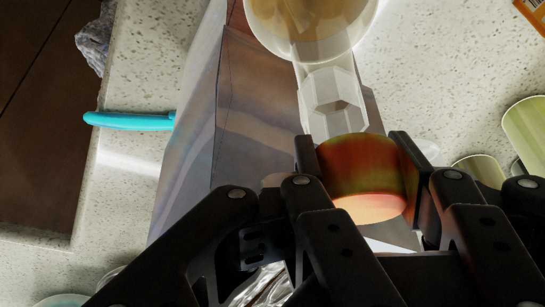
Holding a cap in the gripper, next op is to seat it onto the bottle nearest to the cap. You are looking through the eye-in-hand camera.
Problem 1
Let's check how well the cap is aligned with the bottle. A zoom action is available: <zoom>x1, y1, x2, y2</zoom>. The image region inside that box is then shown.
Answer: <zoom>260, 30, 460, 230</zoom>
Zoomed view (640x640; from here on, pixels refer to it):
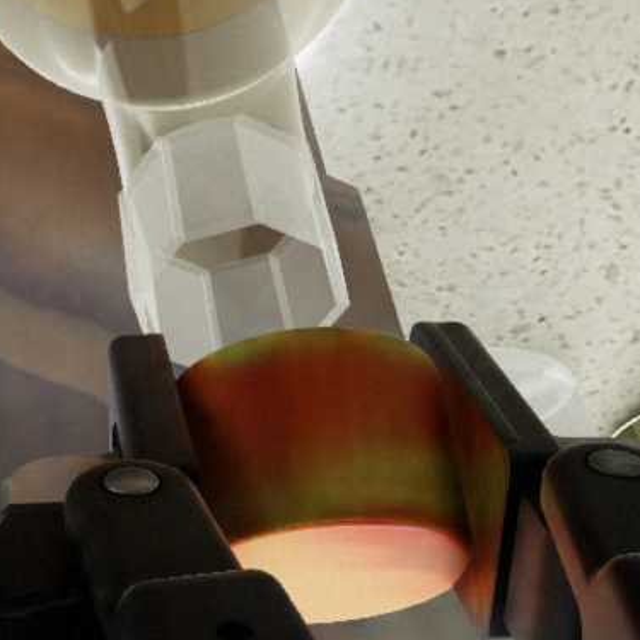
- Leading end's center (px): (300, 391)
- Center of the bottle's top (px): (240, 300)
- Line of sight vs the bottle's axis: 43.0°
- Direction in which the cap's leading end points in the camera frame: [-0.03, -0.89, 0.46]
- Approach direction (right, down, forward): [-0.03, -0.72, 0.70]
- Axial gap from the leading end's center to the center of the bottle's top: 10 mm
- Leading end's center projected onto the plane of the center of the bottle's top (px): (287, 333)
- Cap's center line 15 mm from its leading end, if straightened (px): (322, 491)
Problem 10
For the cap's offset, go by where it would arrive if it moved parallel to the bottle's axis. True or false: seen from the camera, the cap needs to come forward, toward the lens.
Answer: True
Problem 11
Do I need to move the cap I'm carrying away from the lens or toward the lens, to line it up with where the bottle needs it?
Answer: I need to move it toward the lens.
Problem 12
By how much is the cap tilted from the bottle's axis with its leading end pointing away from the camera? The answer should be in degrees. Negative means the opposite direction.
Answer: -15.8
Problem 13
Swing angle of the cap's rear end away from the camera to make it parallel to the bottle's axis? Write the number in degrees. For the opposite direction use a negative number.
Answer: -15.8
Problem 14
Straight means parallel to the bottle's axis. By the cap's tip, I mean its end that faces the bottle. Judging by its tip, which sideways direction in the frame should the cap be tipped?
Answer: Left
